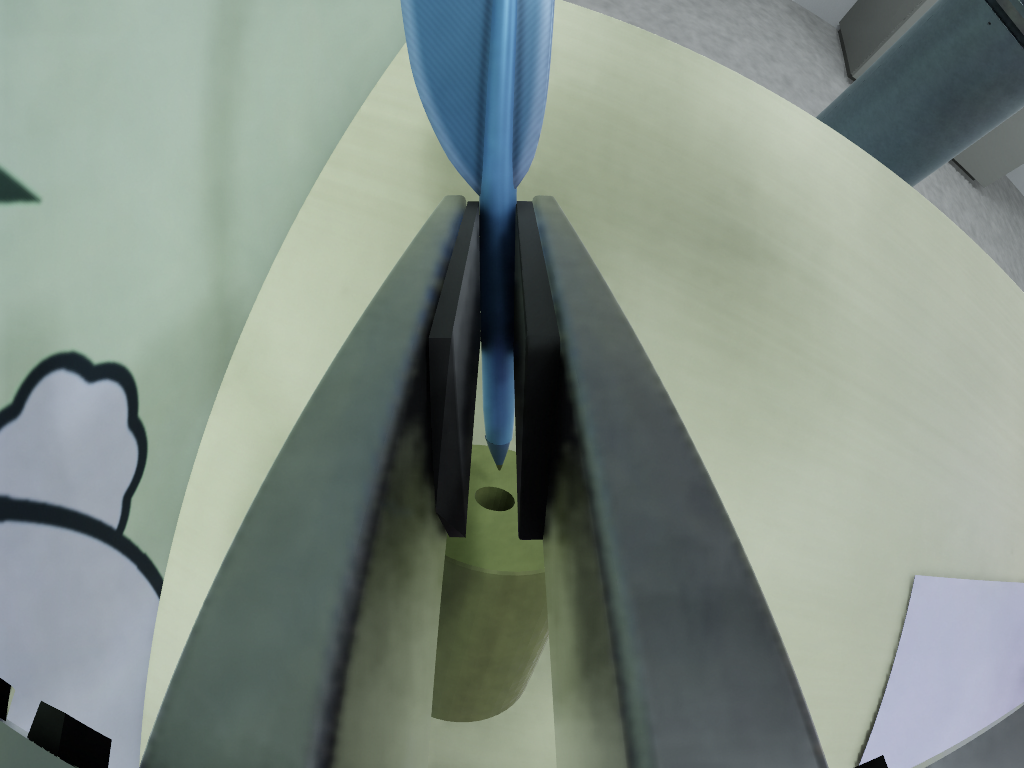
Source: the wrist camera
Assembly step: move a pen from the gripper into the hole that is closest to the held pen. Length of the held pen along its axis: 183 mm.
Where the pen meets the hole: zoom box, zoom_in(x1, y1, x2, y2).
zoom_in(390, 290, 620, 520)
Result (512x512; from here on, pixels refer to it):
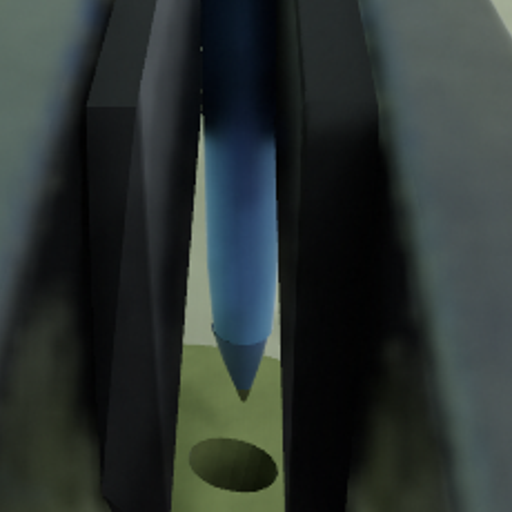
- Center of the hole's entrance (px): x=233, y=464
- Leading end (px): x=243, y=400
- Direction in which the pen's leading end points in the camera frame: [0.01, 0.88, 0.47]
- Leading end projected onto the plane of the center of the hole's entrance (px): x=235, y=436
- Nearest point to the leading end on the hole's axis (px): x=242, y=427
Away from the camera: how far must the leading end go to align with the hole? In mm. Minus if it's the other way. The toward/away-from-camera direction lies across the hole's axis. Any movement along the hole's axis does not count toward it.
-5
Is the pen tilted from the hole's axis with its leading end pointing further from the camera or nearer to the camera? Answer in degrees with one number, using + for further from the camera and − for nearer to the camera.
6
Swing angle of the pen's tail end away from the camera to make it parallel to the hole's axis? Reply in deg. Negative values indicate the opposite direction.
6
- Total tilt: 13°
